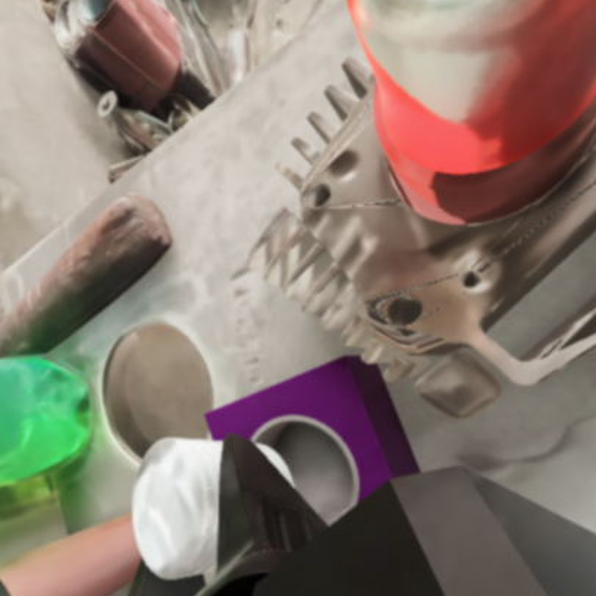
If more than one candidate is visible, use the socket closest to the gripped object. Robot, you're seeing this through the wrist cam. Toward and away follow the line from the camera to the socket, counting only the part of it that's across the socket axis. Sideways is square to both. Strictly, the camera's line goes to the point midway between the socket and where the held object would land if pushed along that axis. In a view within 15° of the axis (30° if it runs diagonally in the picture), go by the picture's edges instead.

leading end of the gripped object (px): (254, 500)
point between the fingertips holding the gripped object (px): (203, 482)
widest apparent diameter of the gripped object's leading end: 118 px
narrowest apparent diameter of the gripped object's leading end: 80 px
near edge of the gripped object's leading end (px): (292, 473)
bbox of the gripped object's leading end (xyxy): [217, 443, 298, 561]
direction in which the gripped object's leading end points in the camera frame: [0.74, 0.14, 0.66]
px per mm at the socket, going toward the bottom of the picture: 2.6
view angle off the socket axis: 28°
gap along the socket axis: 14 mm
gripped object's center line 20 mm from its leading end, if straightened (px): (227, 516)
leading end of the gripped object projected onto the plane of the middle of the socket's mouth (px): (269, 490)
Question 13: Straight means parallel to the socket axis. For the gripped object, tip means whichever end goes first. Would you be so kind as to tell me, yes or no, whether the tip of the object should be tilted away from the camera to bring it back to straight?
Yes
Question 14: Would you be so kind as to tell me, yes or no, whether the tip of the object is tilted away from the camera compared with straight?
No
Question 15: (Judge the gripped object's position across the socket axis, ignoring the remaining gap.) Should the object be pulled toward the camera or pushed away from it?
pulled
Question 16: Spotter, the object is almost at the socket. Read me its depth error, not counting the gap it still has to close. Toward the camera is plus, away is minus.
-14 mm
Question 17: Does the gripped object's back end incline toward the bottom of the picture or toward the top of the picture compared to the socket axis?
up
